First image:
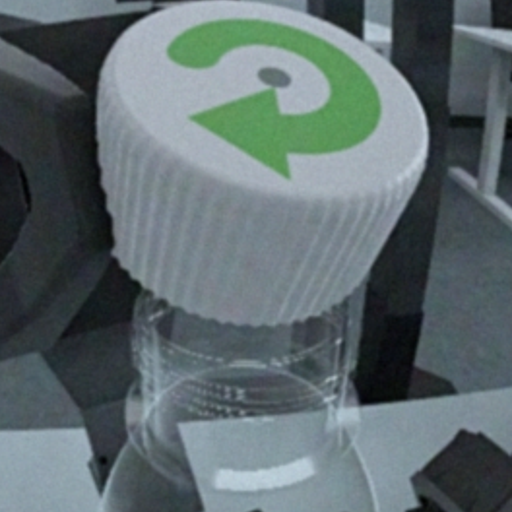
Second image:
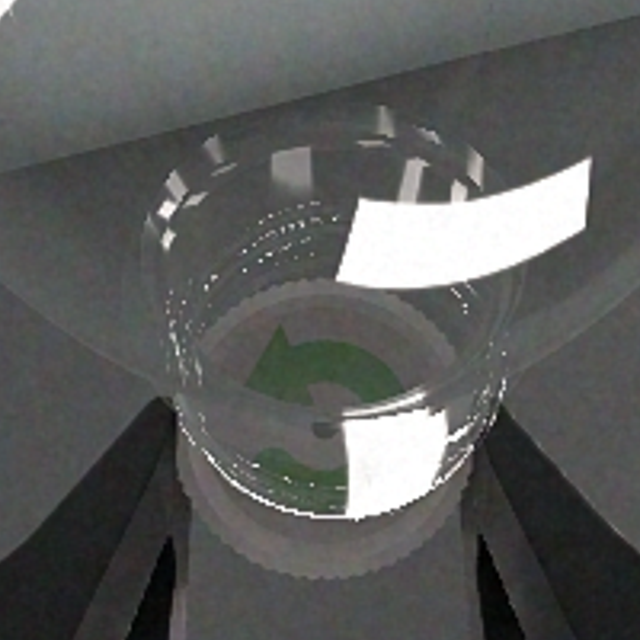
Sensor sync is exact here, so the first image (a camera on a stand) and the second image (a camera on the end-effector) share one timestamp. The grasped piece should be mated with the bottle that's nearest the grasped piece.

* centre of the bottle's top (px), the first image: (244, 300)
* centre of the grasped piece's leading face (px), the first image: (239, 202)
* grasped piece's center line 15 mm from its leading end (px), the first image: (269, 94)
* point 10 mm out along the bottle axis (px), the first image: (245, 226)
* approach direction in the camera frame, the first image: [0.06, 0.85, 0.52]
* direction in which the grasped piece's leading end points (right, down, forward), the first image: [-0.10, 0.54, 0.83]
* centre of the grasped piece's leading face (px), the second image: (323, 429)
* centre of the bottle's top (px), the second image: (337, 378)
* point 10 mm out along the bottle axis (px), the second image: (339, 426)
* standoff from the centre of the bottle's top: 13.9 mm
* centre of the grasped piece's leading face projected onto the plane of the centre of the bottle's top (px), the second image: (319, 363)
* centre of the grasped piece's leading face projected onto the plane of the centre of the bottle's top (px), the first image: (239, 310)
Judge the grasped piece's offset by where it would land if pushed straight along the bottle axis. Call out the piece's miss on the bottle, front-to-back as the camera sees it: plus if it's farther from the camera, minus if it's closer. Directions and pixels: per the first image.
-2.1 mm
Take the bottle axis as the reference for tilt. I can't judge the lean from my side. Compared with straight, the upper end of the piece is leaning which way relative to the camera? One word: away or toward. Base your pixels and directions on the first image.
toward
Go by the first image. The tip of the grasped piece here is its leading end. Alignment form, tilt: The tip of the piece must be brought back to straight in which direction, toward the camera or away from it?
The tip must be brought back 24.9° toward the camera.
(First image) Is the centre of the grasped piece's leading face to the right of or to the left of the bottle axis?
left
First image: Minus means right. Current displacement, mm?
0.7 mm
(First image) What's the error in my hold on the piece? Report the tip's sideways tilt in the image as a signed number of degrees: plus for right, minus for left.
-11.4°
